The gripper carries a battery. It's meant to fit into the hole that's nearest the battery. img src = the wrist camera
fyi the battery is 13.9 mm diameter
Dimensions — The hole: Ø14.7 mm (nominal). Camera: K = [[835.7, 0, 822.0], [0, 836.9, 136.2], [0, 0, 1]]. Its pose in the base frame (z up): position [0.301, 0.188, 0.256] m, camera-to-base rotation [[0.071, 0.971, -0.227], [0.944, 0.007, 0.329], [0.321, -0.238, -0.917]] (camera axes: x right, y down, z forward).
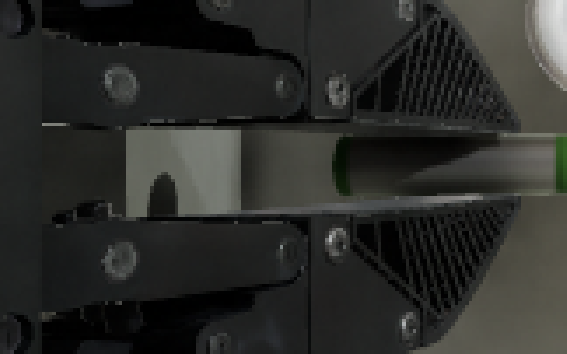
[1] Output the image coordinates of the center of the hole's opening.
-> (163, 208)
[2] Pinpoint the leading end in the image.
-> (335, 166)
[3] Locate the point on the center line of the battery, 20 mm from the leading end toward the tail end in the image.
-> (433, 165)
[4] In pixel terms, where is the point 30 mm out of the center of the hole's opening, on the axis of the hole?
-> (329, 206)
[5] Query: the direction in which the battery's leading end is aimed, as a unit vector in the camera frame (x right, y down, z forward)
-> [-0.97, 0.00, -0.26]
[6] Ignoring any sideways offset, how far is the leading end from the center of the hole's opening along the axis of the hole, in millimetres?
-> 30.6 mm
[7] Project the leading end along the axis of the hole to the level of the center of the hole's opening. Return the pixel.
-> (169, 166)
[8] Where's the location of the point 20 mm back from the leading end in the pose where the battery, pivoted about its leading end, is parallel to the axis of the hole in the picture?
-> (434, 165)
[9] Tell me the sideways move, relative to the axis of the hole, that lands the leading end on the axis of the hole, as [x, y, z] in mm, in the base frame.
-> [9.0, 0.0, 0.8]
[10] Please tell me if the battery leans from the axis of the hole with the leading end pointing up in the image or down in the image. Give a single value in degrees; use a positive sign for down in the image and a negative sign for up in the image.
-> 0
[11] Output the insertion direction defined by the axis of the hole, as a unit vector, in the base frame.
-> [0.00, -1.00, 0.00]
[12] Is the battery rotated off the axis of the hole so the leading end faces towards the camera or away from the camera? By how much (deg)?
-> away, 4°
